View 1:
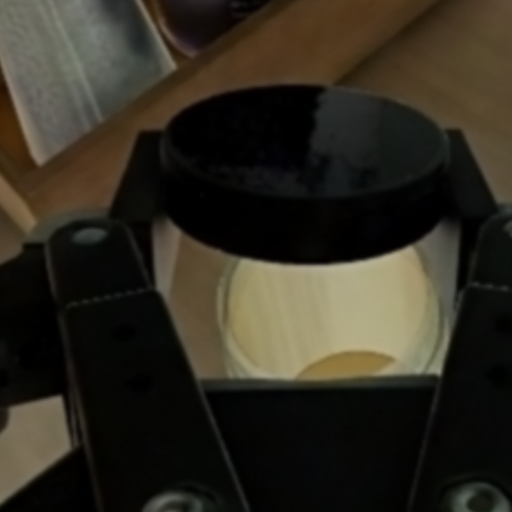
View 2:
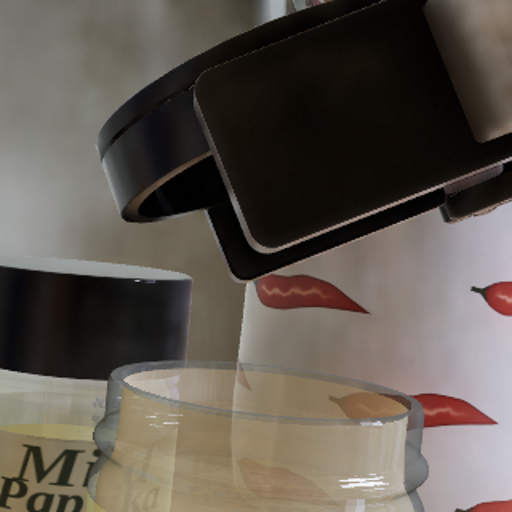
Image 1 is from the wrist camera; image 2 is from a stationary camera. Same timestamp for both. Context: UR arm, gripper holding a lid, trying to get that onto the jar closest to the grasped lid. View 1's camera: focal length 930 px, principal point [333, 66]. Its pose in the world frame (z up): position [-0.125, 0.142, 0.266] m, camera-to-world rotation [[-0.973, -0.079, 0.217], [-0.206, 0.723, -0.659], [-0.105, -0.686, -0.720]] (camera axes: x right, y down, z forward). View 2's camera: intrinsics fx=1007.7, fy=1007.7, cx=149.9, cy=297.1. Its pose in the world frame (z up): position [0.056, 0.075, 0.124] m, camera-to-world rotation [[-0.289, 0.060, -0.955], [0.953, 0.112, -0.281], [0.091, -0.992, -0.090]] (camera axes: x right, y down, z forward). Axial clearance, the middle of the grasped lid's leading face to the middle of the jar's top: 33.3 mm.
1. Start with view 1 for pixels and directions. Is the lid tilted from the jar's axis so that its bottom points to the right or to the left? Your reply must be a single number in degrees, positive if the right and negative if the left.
-13

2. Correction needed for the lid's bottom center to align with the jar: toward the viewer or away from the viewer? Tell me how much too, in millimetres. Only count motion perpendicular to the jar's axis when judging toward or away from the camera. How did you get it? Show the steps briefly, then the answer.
View 1: bottom at [304, 191], jar at [325, 289]
View 2: bottom at [287, 153], jar at [264, 386]
Let g be the gap along the axis, d the offset away from view 1's camera, and s the offset to the right in view 1
s ≈ 0.0 mm
In view 1 it looks 17.2 mm out along the axis: 0.51 g + 0.86 d = 17.2
In view 2 it looks 32.8 mm out along the axis: 0.99 g - 0.04 d + 0.16 s = 32.8
Solving: g = 33.1 mm, d = 0.3 mm
Final answer: 0.3 mm toward

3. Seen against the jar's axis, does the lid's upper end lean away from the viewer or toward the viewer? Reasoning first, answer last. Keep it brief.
If it were straight, the lid would be seen about 37° from end-on
It's seen about 63° from end-on
Its upper end leans 63 - 37 = 26° away from the viewer, so its bottom points toward the viewer
Final answer: away

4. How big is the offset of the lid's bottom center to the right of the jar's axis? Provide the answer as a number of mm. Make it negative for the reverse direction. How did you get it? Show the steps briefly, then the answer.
Bottom at [304, 191], jar at [325, 289]
Gap along the axis ≈ 33.3 mm
Pushed straight on, it lands at [325, 288]
Its miss has a component of 0.1 px to the left
Scale that way ≈ 4.95 px/mm
Offset = 0.1 / 4.95 = 0.0 mm
Final answer: 0.0
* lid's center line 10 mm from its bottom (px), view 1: [306, 139]
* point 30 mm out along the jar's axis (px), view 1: [307, 203]
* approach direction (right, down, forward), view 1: [0.10, 0.69, 0.72]
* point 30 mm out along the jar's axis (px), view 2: [286, 176]
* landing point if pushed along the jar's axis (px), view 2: [263, 386]
